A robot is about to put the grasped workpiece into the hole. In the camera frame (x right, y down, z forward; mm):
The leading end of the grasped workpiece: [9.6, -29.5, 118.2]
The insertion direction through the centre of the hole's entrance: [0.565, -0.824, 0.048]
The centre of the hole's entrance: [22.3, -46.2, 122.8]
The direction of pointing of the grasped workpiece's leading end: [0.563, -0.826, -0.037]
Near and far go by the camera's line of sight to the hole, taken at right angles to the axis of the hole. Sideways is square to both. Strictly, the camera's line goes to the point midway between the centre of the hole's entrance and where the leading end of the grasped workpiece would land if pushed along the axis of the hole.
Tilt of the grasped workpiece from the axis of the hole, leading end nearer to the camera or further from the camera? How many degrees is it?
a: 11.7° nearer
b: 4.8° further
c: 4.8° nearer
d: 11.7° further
c
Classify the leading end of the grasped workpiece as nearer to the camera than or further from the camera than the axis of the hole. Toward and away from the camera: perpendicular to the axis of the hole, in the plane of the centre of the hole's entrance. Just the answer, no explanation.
nearer
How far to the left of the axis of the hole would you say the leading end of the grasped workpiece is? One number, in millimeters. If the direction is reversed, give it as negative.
+1.3
